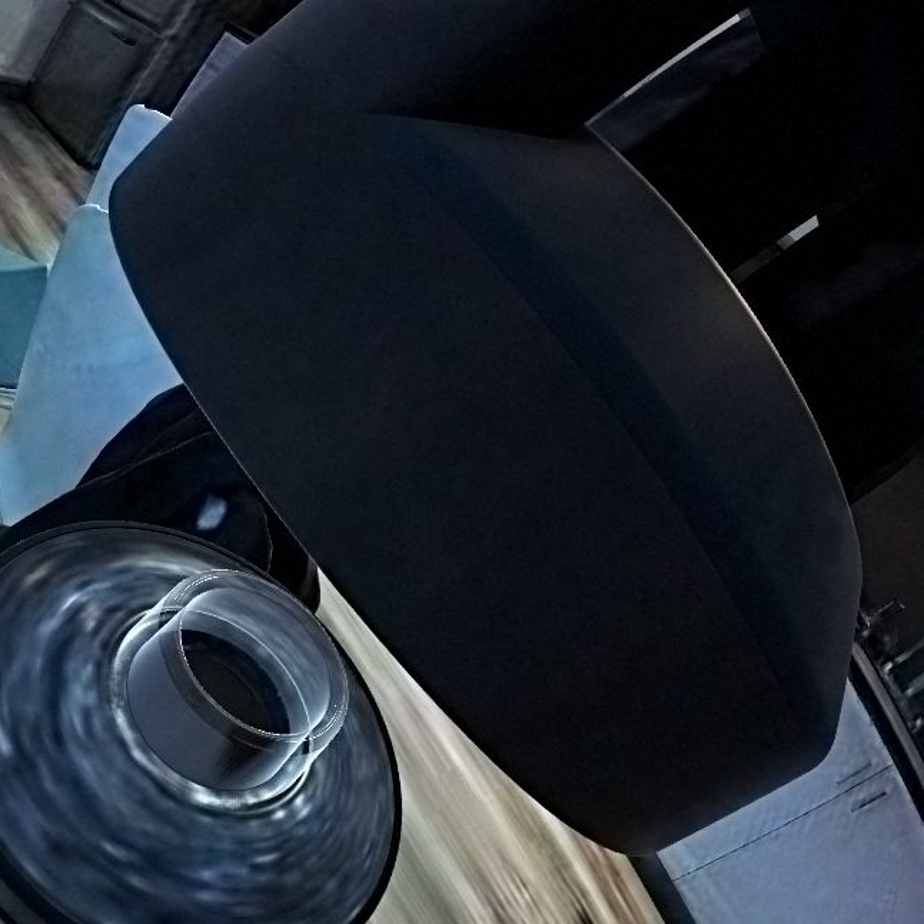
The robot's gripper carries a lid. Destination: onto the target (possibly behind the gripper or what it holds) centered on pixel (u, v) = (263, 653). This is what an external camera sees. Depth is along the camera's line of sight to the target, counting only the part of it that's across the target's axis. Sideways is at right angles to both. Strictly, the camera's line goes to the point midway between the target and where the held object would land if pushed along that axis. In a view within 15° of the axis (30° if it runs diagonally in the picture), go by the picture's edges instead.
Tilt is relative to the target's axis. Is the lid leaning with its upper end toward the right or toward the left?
Its upper end is leaning toward the right.
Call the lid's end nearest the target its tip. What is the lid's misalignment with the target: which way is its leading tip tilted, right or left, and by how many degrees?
Left, 7 degrees
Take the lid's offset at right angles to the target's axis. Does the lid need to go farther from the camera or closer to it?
Farther from the camera, by 6.9 mm.
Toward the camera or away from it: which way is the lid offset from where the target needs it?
Toward
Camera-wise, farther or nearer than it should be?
Nearer
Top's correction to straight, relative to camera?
9° toward the camera.
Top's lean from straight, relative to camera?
9° away from the camera.
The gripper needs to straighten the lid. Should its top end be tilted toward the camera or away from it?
toward
